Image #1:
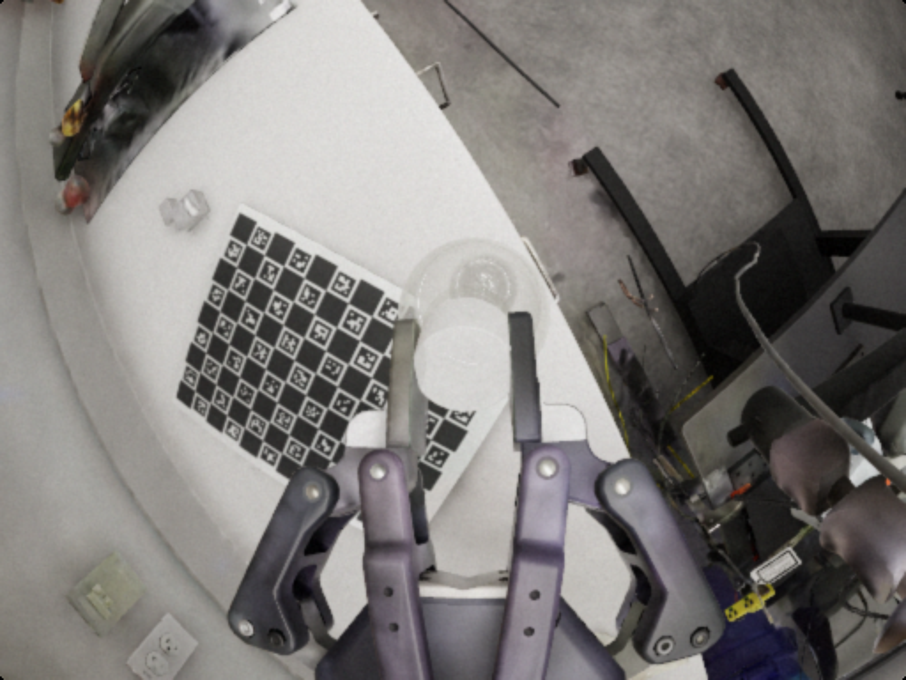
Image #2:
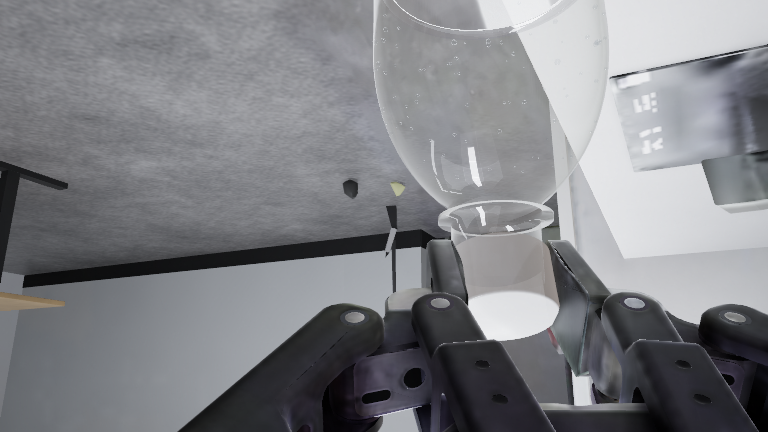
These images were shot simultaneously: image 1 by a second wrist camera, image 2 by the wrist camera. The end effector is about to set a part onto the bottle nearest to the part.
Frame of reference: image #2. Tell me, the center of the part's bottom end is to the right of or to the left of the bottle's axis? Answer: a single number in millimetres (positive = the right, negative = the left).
0.0
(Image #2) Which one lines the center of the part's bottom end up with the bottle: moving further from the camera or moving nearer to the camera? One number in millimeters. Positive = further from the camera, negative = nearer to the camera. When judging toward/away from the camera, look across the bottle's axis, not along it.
0.5
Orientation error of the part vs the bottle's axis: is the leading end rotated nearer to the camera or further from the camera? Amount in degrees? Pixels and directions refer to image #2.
19° further
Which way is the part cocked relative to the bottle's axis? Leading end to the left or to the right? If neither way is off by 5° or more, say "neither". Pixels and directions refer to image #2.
neither
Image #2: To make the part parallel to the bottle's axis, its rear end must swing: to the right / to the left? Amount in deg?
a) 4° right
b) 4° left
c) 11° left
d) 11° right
b
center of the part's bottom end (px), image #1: (466, 340)
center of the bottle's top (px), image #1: (468, 332)
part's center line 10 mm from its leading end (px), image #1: (465, 357)
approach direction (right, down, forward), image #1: [0.10, -0.19, 0.98]
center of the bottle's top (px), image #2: (495, 224)
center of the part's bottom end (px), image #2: (497, 261)
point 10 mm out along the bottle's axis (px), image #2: (496, 257)
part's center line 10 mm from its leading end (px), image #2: (501, 292)
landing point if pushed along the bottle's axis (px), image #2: (495, 223)
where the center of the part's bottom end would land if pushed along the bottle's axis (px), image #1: (468, 333)
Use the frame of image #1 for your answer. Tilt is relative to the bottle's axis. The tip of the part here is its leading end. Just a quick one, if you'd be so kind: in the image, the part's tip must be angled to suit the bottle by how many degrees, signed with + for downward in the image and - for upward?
+20°
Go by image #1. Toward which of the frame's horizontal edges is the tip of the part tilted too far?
Toward the top edge
